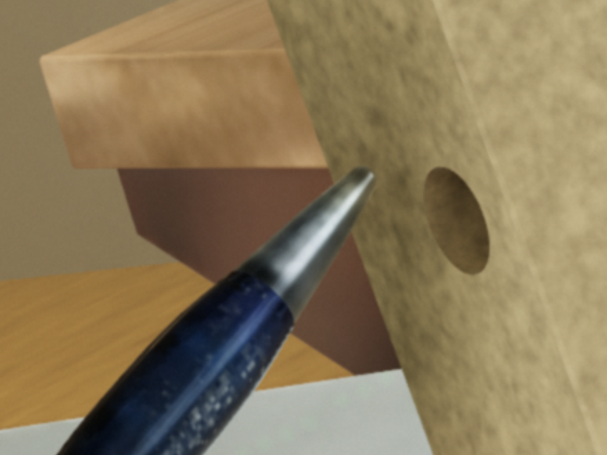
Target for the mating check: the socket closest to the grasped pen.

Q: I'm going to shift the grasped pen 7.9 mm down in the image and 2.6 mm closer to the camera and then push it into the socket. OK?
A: No. Swing the grasped pen's back end 25 deg up in the image, pivoting on its leading end. Then make that move, and slide it straight in.
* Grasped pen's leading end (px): (368, 173)
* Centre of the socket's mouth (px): (456, 220)
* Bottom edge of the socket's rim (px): (477, 274)
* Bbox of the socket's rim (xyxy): [423, 166, 489, 274]
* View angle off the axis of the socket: 62 deg
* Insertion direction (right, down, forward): [0.82, -0.34, 0.46]
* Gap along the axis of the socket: 6.1 mm
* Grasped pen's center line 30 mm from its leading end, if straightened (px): (123, 270)
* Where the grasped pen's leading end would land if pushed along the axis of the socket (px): (417, 154)
